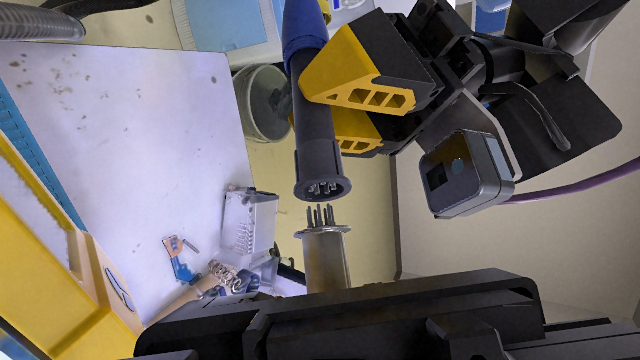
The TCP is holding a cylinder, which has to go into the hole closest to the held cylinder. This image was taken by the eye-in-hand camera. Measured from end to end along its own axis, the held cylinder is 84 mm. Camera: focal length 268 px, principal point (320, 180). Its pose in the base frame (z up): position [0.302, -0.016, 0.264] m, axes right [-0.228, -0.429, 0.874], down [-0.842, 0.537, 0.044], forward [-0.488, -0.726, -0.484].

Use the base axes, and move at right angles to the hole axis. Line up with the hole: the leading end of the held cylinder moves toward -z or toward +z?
+z
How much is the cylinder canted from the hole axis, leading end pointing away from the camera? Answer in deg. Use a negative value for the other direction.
-6
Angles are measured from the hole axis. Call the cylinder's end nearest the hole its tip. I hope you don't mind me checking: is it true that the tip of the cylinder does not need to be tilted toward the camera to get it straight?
Yes
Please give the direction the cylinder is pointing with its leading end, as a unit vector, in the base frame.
[0.66, -0.69, -0.31]
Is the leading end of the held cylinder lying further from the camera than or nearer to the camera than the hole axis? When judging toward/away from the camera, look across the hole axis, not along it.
further
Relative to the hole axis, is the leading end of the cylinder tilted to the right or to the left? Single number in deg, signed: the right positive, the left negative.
-1
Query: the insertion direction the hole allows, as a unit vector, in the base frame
[0.57, -0.75, -0.33]
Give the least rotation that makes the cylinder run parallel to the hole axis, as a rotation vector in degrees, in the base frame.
[0, 2, -6]
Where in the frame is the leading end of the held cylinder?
(319, 206)
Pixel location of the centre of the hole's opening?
(322, 191)
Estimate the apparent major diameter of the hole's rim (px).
42 px
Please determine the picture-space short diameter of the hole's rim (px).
16 px
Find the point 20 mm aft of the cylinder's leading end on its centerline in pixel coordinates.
(323, 246)
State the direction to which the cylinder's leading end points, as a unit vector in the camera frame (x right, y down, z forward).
[-0.12, -0.94, 0.33]
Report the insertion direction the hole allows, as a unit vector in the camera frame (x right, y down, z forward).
[-0.10, -0.90, 0.43]
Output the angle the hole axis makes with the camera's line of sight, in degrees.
67 degrees
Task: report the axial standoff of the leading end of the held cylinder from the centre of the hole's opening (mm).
6.5 mm
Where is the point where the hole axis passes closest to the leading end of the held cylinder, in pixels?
(324, 203)
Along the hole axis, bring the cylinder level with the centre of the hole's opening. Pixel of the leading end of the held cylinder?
(317, 194)
